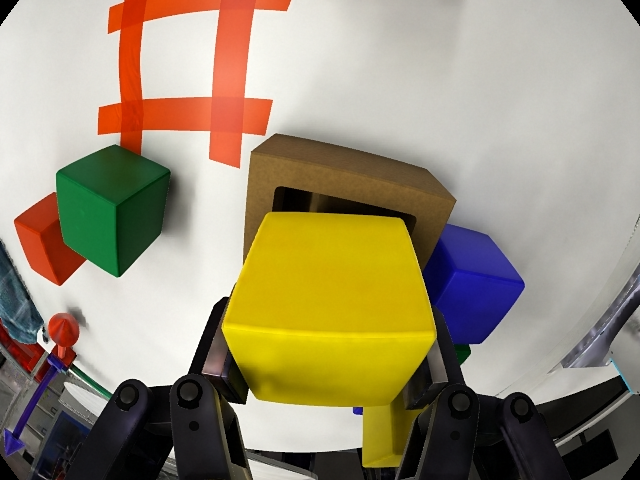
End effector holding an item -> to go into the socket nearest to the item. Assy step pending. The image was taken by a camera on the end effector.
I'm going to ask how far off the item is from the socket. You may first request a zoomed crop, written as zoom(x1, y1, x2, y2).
zoom(240, 110, 530, 400)
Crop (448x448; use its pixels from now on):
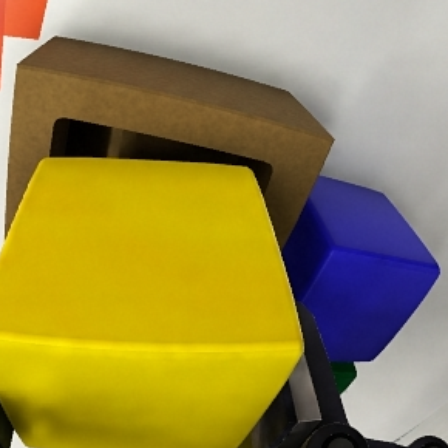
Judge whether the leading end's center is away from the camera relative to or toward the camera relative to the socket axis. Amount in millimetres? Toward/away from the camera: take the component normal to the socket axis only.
away, 0.6 mm
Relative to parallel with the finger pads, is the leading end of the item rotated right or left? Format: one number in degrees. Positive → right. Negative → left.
0
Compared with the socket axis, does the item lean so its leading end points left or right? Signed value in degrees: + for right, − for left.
-1
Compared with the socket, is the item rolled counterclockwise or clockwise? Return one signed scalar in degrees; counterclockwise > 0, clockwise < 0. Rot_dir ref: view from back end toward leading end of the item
+10
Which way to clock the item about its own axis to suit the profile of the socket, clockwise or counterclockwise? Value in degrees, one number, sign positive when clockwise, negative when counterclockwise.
+10
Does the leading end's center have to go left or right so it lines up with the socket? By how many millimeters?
right, 0.4 mm
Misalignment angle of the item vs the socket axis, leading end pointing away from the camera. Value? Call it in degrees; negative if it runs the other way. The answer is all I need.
-5
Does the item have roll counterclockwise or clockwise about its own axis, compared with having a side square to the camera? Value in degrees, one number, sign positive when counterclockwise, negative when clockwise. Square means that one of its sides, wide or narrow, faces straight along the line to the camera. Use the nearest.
-3
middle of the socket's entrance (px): (144, 231)
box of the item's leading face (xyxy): [39, 152, 255, 301]
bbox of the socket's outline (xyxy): [35, 115, 277, 314]
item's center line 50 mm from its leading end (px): (139, 421)
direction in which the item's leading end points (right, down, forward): [0.04, -0.60, 0.80]
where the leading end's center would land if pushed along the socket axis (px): (142, 232)
